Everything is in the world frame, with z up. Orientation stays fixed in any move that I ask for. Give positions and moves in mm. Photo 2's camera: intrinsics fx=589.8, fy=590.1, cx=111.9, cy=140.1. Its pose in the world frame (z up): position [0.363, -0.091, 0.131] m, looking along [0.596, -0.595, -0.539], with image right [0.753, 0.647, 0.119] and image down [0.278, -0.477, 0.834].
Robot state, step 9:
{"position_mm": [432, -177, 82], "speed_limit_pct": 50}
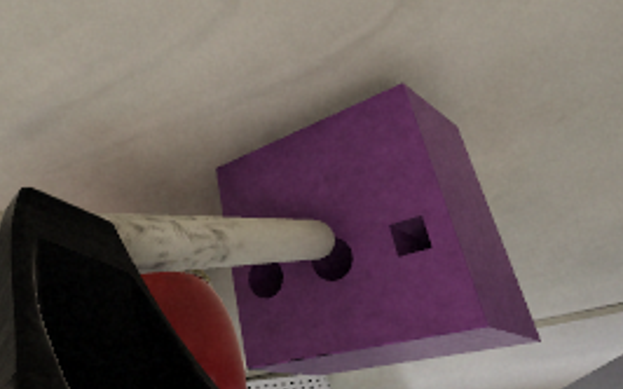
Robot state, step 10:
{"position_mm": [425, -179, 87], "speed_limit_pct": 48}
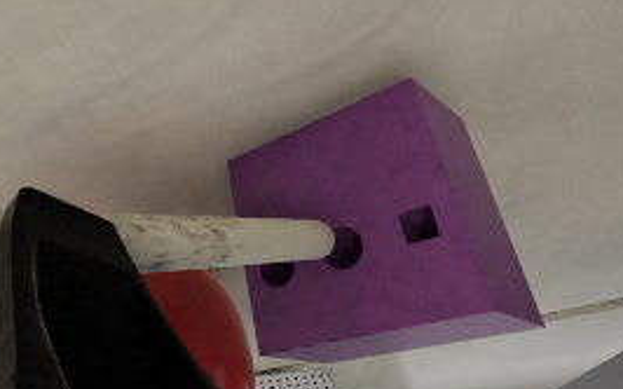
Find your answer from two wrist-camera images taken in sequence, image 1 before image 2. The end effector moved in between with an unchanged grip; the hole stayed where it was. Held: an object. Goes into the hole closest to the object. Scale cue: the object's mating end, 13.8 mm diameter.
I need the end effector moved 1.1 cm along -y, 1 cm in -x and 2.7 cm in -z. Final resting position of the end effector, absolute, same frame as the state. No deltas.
[415, -190, 60]
